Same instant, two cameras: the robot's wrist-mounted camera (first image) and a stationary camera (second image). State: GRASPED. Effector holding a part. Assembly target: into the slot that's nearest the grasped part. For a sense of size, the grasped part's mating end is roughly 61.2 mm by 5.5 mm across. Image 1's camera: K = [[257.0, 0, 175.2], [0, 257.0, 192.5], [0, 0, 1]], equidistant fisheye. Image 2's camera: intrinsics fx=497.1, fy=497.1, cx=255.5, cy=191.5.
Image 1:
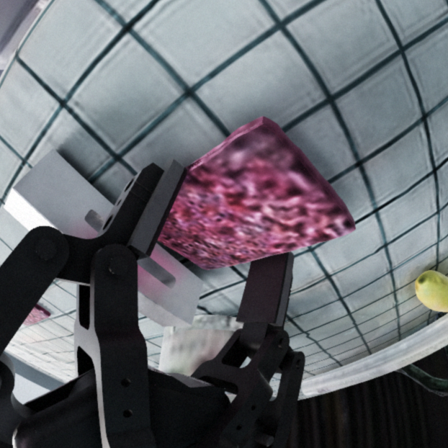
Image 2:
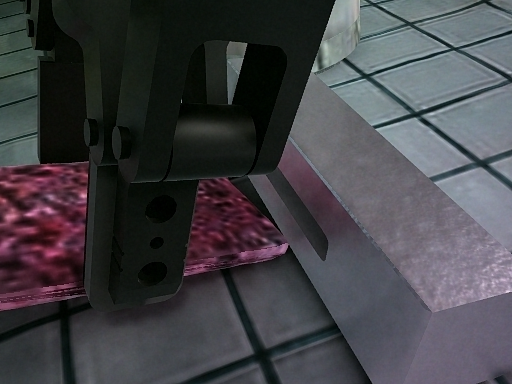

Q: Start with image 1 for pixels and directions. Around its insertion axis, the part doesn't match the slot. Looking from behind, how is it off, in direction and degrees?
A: Counter-clockwise by 4°
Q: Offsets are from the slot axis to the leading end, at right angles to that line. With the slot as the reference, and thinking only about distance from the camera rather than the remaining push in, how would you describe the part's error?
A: Further from the camera than the target
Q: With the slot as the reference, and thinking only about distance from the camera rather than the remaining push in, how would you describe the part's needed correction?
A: Closer to the camera
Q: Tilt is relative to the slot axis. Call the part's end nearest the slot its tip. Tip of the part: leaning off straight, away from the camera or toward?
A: Away
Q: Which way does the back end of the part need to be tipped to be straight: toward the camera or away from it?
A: The back end needs to be tipped away from the camera.
